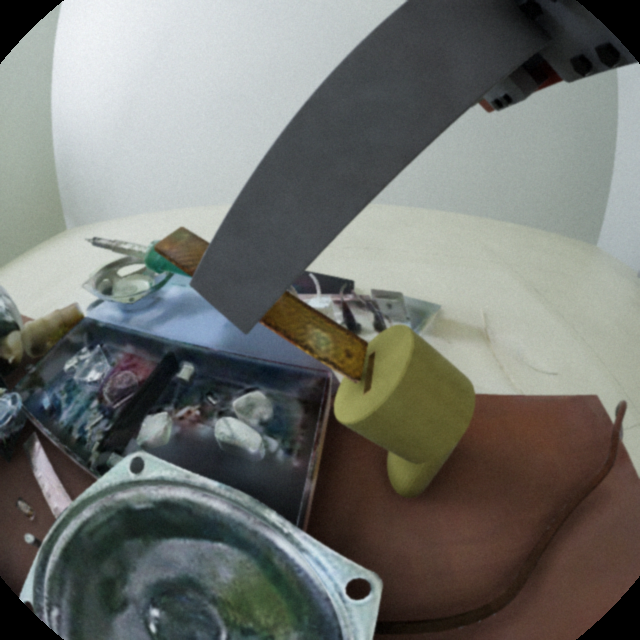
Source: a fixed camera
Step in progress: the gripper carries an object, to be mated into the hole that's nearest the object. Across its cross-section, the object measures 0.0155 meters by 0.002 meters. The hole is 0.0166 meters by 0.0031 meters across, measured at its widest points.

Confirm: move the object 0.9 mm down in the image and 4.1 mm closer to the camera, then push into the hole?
No. Swing the object's tail end 4° up in the image and 5° closer to the camera, pivoting on its leading end. Roll it 10° counterclockwise, as seen from its tail end. Then make that move, and slide it straight in.
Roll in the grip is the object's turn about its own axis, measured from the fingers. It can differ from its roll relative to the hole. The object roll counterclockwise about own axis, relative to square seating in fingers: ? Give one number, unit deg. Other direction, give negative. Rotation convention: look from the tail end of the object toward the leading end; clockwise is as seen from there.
-10
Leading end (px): (364,364)
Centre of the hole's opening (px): (369,371)
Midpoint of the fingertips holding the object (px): (242,285)
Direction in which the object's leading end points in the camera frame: [0.84, 0.53, 0.08]
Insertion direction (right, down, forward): [0.79, 0.59, 0.16]
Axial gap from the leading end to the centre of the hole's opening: 0.9 mm
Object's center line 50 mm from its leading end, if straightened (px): (226,262)
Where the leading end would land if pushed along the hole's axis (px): (367,365)
